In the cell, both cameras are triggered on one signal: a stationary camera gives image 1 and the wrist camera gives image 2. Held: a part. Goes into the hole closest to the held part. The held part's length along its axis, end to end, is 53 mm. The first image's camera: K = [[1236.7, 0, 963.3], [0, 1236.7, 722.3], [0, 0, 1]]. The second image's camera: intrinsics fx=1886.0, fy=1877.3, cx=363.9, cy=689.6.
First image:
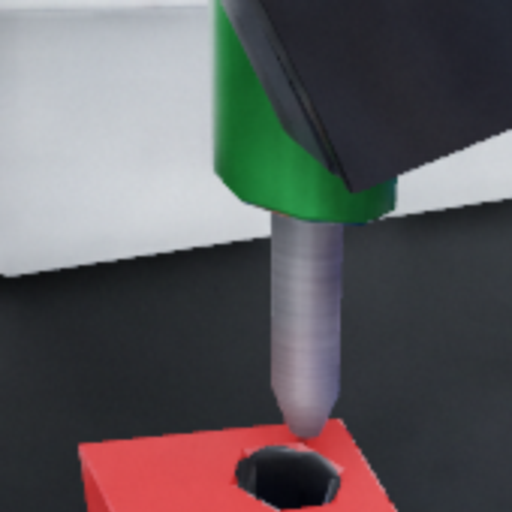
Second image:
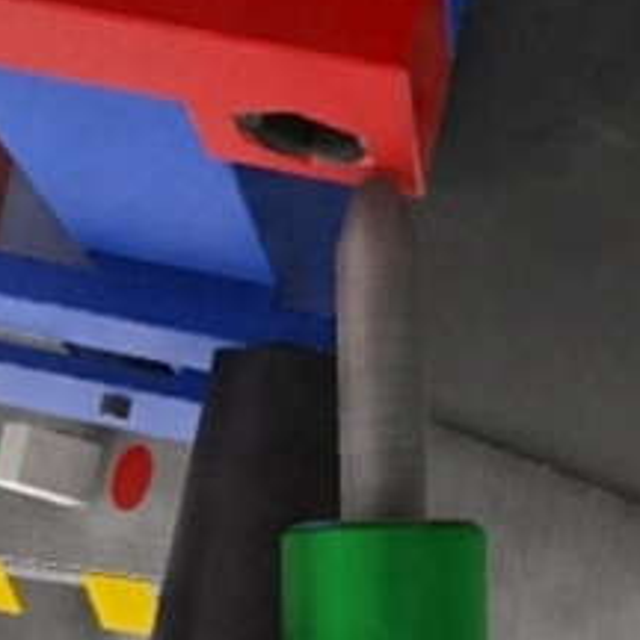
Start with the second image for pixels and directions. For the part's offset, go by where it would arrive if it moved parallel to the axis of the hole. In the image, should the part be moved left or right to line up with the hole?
Left
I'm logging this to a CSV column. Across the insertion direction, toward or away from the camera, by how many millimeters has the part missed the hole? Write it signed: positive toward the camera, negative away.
-2.5
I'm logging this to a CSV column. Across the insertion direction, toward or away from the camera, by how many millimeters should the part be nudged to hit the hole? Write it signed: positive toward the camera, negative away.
2.5
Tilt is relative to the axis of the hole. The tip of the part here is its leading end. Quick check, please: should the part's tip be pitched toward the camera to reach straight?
No
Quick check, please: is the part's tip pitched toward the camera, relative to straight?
Yes
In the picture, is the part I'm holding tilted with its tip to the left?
Yes
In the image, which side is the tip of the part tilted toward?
Left
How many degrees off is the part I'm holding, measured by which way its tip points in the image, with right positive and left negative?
-13.7°
